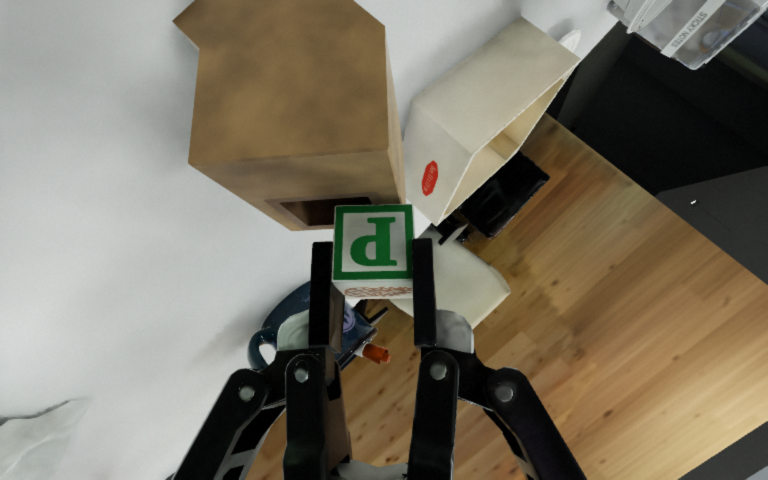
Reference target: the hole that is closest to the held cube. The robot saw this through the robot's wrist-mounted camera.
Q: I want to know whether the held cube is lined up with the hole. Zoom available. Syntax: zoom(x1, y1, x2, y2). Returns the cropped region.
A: zoom(220, 60, 570, 410)
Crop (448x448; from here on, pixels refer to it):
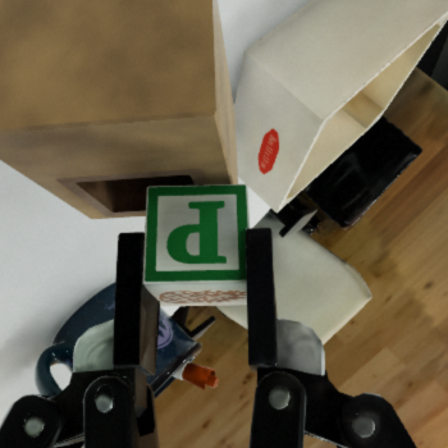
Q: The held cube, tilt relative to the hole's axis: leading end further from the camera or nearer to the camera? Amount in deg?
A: further, 8 degrees
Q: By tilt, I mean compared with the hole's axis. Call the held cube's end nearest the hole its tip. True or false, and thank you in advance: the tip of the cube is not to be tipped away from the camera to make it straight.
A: True
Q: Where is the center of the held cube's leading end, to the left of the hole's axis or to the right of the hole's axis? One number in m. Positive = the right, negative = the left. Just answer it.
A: +0.0168
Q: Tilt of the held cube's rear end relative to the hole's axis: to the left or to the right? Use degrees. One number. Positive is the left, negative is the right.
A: +2
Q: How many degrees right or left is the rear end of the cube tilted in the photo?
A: 2° left.
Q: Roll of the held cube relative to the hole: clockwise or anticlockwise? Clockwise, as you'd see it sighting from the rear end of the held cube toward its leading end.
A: clockwise
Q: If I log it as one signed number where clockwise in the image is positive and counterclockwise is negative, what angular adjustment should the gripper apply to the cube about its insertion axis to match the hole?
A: -6°
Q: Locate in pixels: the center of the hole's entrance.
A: [146, 195]
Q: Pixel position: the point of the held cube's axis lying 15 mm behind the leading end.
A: [199, 249]
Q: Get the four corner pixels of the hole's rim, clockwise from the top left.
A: [74, 182], [189, 174], [205, 206], [112, 212]
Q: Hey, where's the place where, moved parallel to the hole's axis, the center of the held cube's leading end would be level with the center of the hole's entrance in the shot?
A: [199, 196]
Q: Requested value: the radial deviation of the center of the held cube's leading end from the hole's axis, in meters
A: 0.0168 m
